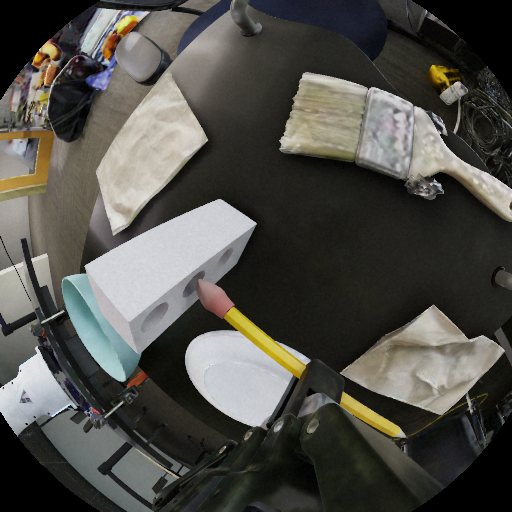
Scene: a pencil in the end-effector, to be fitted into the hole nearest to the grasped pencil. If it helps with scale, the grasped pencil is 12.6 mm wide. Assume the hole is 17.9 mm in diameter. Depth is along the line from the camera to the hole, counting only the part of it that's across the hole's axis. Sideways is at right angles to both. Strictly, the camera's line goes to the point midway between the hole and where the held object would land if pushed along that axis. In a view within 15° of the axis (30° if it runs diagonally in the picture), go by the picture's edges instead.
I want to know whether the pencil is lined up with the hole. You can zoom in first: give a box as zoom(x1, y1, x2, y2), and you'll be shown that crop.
zoom(160, 240, 270, 350)
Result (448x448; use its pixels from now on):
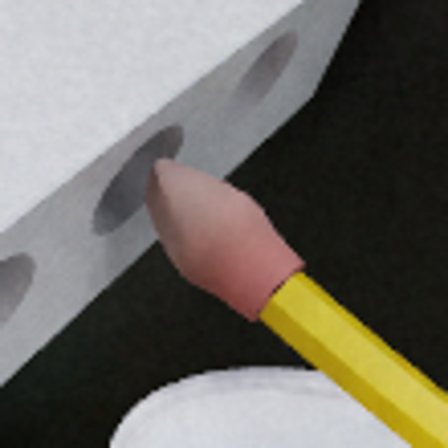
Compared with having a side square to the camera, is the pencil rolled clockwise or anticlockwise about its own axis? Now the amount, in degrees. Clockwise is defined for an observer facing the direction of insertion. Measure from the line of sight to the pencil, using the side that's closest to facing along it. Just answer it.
clockwise, 33.5°
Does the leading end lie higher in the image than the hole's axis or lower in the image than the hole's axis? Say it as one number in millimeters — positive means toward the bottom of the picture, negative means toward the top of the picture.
-1.6
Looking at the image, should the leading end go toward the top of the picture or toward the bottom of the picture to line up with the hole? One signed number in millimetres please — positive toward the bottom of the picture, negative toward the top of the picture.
1.6
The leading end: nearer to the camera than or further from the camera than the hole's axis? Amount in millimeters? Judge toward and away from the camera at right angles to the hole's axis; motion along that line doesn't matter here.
nearer, 1.5 mm
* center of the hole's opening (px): (138, 181)
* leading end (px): (152, 176)
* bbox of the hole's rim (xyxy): [90, 124, 184, 236]
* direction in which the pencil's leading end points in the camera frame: [-0.76, -0.61, 0.21]
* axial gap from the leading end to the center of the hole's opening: 1.4 mm
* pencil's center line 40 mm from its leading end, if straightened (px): (413, 376)
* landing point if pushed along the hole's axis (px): (143, 169)
